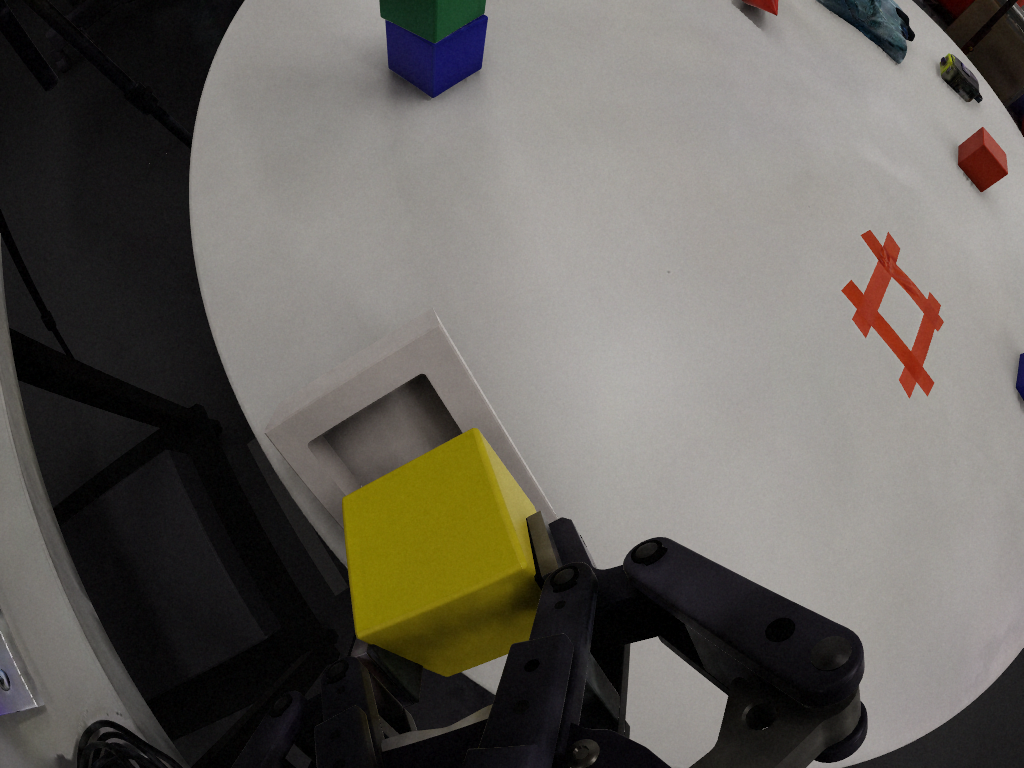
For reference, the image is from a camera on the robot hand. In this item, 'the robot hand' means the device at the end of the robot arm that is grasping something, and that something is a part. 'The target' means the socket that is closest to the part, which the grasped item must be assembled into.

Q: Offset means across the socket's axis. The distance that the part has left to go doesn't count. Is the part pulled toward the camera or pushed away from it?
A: pushed
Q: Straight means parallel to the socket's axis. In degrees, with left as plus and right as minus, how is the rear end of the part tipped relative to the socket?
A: -3.8°
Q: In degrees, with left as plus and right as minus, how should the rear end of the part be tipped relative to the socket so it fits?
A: +3.8°
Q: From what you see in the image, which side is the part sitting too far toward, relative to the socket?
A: The right
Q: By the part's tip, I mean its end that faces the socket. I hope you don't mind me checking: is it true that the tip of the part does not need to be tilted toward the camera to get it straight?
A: Yes
